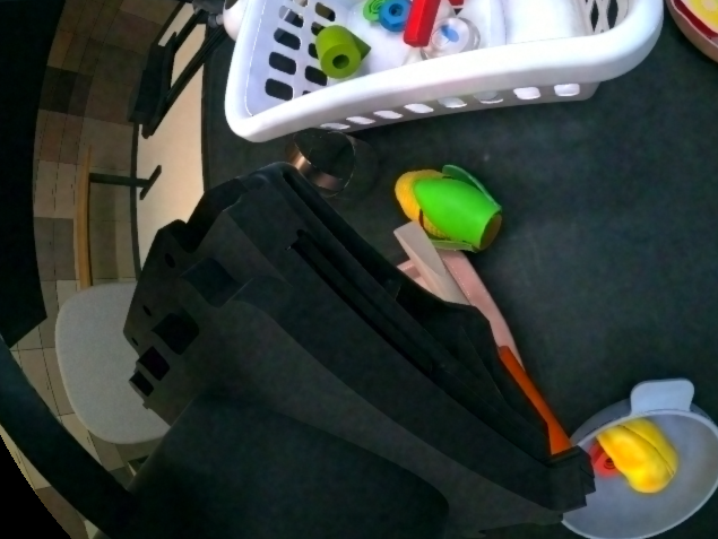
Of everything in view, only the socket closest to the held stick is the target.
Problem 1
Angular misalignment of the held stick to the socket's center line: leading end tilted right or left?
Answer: left

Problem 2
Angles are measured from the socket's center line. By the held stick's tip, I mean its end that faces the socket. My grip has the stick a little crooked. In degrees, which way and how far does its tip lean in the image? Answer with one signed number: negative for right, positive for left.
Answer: 10°

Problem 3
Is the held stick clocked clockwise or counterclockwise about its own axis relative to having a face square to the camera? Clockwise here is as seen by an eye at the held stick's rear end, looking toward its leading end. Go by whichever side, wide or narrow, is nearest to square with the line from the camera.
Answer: clockwise

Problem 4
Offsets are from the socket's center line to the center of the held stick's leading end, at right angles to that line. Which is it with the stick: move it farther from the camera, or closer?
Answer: Move it closer to the camera, 2.0 mm.

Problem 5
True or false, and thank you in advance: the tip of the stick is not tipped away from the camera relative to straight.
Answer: True

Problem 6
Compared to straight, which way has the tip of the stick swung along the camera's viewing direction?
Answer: Toward the camera

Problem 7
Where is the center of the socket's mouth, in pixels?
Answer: [341, 61]

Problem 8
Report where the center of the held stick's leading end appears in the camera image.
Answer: [404, 225]

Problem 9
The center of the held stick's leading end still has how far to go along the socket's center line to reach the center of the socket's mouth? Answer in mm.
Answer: 156.5 mm

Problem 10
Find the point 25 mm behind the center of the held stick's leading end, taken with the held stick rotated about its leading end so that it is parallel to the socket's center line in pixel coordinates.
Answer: [423, 270]
